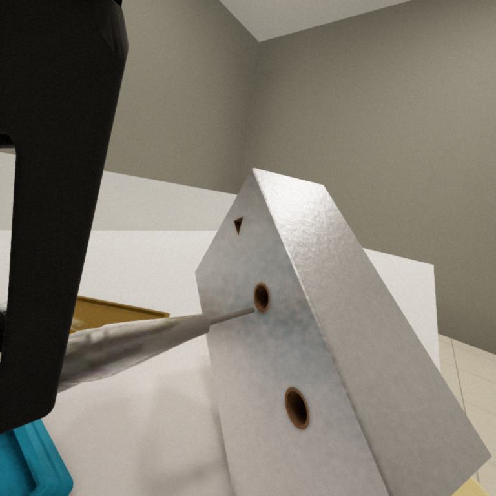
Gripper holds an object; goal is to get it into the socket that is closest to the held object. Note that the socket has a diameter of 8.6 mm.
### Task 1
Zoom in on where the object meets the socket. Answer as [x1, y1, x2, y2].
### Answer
[180, 260, 290, 370]
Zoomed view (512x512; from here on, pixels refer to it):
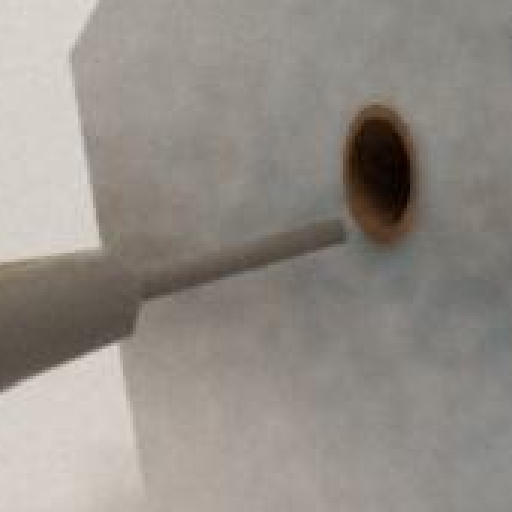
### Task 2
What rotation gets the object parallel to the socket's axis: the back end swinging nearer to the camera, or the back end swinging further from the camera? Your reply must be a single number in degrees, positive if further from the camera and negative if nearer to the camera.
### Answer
-5
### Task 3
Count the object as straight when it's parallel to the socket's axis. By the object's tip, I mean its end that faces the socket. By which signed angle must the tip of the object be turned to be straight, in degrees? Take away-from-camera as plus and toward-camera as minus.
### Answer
+5°
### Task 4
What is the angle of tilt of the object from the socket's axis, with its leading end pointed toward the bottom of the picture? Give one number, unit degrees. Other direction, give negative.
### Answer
-9
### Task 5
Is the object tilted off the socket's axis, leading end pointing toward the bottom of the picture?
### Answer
No
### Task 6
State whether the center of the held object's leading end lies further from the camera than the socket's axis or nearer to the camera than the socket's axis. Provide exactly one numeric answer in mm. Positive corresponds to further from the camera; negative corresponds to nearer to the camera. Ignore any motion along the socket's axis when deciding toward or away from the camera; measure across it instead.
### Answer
2.6
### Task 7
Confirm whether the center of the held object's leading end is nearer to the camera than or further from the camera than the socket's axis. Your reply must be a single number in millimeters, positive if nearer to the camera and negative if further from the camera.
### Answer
-2.6
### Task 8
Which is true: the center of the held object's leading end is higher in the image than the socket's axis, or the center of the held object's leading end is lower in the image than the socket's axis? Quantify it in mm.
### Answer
4.0 mm lower
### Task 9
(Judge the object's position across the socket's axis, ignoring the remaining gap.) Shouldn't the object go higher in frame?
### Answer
Yes
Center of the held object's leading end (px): (340, 230)
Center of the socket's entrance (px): (378, 173)
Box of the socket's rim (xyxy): [349, 117, 410, 230]
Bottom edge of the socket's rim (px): (383, 231)
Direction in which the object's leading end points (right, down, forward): [0.88, -0.13, 0.45]
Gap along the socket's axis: 2.2 mm
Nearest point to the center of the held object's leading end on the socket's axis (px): (354, 175)
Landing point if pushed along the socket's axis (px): (364, 228)
